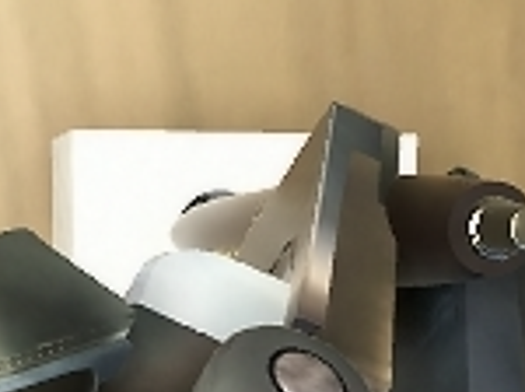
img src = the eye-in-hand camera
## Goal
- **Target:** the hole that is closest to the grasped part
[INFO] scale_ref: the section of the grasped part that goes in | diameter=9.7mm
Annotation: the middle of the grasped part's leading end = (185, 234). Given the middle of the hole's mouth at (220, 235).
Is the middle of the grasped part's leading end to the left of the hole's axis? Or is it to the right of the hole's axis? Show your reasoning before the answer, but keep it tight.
Leading end at (185, 234), hole at (220, 235)
Gap along the axis ≈ 2.1 mm
Pushed straight in, it lands at (183, 234)
Its miss has a component of 36.7 px left
Scale that way ≈ 6.18 px/mm
Offset = 36.7 / 6.18 = 5.9 mm
Answer: Left
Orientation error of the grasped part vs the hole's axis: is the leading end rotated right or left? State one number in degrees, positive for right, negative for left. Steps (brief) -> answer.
Leading end at (185, 234)
50 mm back along its center line: (253, 233)
If it were straight, that would be at (252, 243)
The difference has a component of 1.6 px right
At about 7.84 px/mm, that's 1.6 / 7.84 = 0.2 mm
Its tail end leans asin(0.2 / 50) = 0° that way
Answer: 0
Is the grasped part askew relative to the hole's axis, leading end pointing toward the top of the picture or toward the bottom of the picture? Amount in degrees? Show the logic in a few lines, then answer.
Leading end at (185, 234)
50 mm back along its center line: (253, 233)
If it were straight, that would be at (252, 243)
The difference has a component of 10.4 px toward the top of the picture
At about 8.02 px/mm, that's 10.4 / 8.02 = 1.3 mm
Its tail end leans asin(1.3 / 50) = 1° that way, so its leading end points toward the bottom of the picture
Answer: Down, 1 deg
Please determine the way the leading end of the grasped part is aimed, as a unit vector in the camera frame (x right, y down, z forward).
[-0.20, -0.04, 0.98]
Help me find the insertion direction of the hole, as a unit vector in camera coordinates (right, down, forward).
[-0.20, -0.07, 0.98]
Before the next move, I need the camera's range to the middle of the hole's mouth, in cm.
23.9 cm
